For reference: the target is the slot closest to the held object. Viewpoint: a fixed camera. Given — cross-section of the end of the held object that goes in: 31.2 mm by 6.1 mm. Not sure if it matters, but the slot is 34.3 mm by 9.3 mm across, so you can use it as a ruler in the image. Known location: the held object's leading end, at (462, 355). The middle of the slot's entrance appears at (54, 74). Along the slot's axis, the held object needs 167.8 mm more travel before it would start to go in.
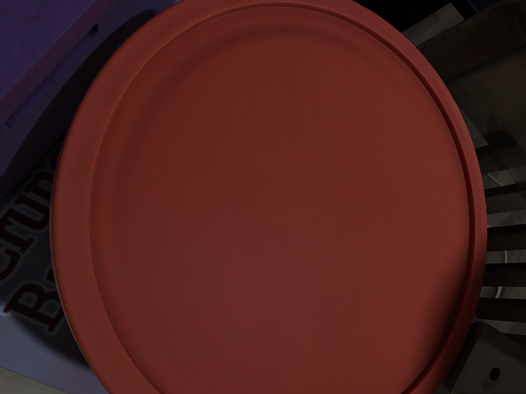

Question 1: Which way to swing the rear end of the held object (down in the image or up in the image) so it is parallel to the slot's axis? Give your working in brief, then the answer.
Leading end at (462, 355)
30 mm back along its center line: (509, 381)
If it were straight, that would be at (507, 386)
The difference has a component of 4.9 px up in the image
At about 2.46 px/mm, that's 4.9 / 2.46 = 2.0 mm
Its rear end leans asin(2.0 / 30) = 4° that way, so its leading end points down in the image
Answer: down
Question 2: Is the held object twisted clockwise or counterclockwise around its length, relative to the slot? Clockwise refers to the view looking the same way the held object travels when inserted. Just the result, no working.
counterclockwise
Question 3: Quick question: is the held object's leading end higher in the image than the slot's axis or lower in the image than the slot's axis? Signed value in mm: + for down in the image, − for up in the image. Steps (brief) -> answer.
Leading end at (462, 355), slot at (54, 74)
Gap along the axis ≈ 167.8 mm
Pushed straight in, it lands at (54, 75)
Its miss has a component of 1.2 px down in the image
Scale that way ≈ 3.97 px/mm
Offset = 1.2 / 3.97 = 0.3 mm
Answer: 0.3
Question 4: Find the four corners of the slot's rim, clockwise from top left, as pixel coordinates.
(98, 20), (97, 34), (9, 130), (3, 122)
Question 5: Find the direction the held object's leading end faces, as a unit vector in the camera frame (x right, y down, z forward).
[-0.78, -0.52, -0.34]
